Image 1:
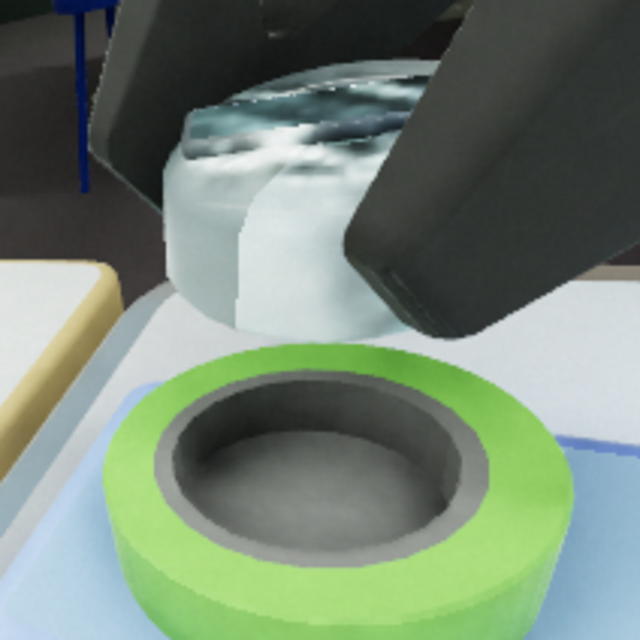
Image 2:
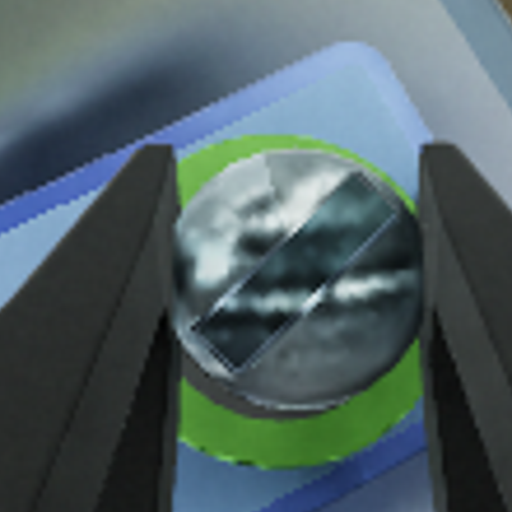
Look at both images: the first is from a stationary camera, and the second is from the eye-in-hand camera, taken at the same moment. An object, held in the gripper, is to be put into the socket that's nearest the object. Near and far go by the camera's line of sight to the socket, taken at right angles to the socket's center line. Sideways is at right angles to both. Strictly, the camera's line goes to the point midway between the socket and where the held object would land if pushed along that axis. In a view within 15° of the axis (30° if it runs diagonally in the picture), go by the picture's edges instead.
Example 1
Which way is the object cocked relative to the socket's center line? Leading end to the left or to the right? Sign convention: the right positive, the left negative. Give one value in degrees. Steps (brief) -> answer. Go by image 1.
Leading end at [321, 254]
10 mm back along its center line: [336, 136]
If it were straight, that would be at [324, 134]
The difference has a component of 12.3 px to the right
At about 16.92 px/mm, that's 12.3 / 16.92 = 0.7 mm
Its top leans asin(0.7 / 10) = 4° that way, so its leading end points to the left
Answer: -4
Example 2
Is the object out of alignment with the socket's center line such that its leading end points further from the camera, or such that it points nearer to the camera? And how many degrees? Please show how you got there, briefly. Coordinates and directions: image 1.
If it were straight, the object would be seen about 59° from end-on
It's seen about 56° from end-on
Its top leans 59 - 56 = 3° nearer to the camera, so its leading end points further from the camera
Answer: further, 3°
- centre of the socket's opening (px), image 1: [304, 456]
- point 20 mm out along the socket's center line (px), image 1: [305, 282]
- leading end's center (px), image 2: [297, 288]
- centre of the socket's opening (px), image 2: [278, 297]
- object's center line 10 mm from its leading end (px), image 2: [297, 274]
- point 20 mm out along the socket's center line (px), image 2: [294, 273]
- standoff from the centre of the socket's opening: 21.6 mm
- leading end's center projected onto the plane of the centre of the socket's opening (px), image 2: [280, 312]
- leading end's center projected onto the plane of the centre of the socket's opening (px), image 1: [316, 447]
